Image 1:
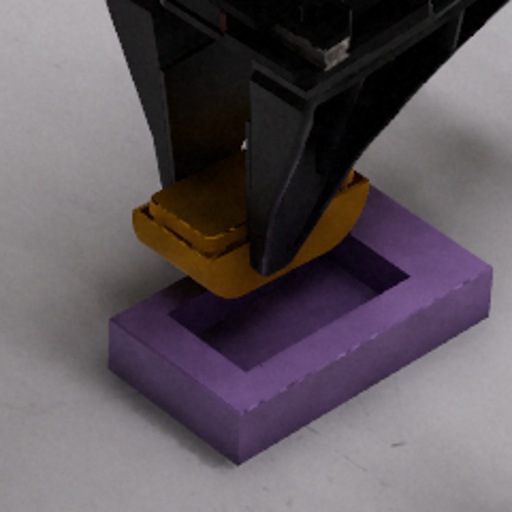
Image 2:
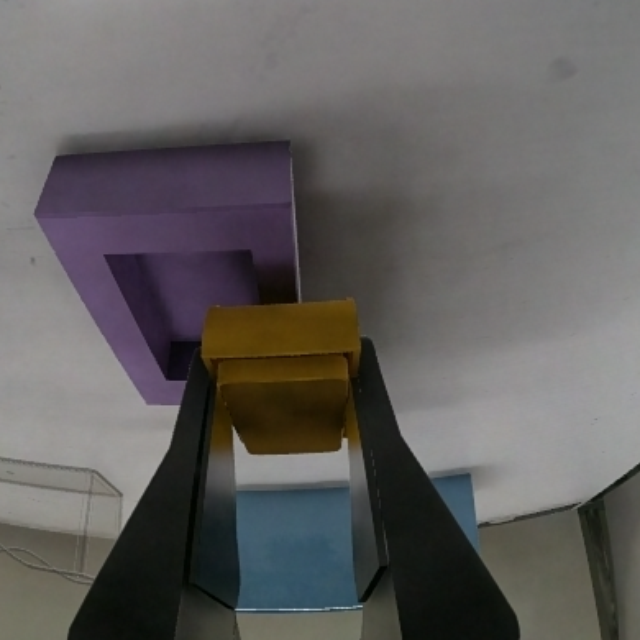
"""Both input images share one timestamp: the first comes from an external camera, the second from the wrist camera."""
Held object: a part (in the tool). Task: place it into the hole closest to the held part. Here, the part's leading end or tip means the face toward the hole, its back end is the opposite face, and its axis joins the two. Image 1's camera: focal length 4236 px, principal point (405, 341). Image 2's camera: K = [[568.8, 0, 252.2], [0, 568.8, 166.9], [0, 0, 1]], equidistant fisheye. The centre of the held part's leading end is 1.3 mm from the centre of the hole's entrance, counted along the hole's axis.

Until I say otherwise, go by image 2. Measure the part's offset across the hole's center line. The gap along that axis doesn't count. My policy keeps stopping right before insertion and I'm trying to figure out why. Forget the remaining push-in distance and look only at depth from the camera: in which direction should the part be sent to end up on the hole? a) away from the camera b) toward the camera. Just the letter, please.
b
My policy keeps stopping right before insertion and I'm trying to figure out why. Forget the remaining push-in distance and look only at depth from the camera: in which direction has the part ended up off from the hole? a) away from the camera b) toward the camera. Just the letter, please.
a
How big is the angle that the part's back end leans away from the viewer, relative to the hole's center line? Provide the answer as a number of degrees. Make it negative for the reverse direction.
+3
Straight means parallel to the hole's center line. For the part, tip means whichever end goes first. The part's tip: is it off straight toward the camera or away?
Toward, by 3°.
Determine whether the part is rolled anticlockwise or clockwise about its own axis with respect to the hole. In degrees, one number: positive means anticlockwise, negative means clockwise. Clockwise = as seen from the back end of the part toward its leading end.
0
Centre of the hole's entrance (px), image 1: (289, 295)
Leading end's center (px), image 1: (247, 247)
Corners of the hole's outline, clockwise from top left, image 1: (166, 314), (331, 221), (411, 276), (245, 372)
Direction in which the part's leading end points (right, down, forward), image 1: [-0.09, 0.79, 0.61]
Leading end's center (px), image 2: (287, 338)
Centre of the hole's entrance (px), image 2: (200, 328)
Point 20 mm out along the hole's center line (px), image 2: (194, 397)
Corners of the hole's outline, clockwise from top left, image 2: (102, 254), (251, 249), (273, 379), (166, 380)
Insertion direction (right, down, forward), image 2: [0.02, -0.69, 0.73]
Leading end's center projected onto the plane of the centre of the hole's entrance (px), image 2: (287, 334)
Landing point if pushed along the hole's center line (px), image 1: (247, 251)
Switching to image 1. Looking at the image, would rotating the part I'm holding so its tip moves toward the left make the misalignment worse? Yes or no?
Yes
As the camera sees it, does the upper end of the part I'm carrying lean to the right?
Yes
